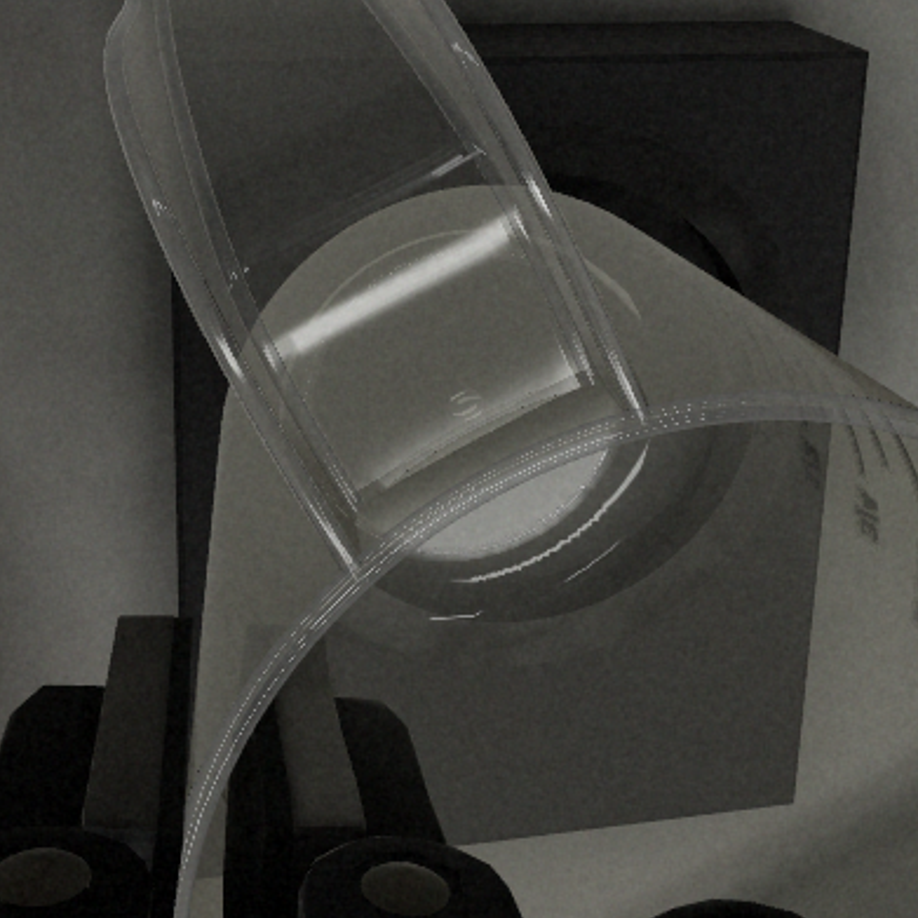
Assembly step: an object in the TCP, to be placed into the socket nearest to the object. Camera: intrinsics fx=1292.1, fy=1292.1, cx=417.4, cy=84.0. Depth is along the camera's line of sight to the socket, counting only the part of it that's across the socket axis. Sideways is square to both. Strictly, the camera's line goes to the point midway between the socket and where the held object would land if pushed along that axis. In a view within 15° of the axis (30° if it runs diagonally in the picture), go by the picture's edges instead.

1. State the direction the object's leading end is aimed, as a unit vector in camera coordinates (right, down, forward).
[-0.18, -0.21, 0.96]
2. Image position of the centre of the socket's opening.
(532,407)
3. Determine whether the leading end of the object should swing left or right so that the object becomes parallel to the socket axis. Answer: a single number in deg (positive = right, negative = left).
1
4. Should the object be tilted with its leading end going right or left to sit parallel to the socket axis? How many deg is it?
Right, 1 deg
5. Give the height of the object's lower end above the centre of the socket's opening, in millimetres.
11 mm
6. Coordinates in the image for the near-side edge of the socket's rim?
(429,205)
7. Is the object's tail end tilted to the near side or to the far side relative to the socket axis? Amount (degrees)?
Near side, 1 deg
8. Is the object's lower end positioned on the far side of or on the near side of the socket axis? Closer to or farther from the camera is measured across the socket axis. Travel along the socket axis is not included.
Near side
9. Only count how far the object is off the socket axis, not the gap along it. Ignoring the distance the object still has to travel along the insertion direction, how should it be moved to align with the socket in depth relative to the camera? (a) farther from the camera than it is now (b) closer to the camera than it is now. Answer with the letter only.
a
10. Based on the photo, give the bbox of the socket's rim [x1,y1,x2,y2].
[290, 174, 759, 621]
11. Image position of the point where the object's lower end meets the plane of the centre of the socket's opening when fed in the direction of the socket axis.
(449,368)
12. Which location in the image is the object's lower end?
(464,402)
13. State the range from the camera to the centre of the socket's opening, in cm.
20.1 cm
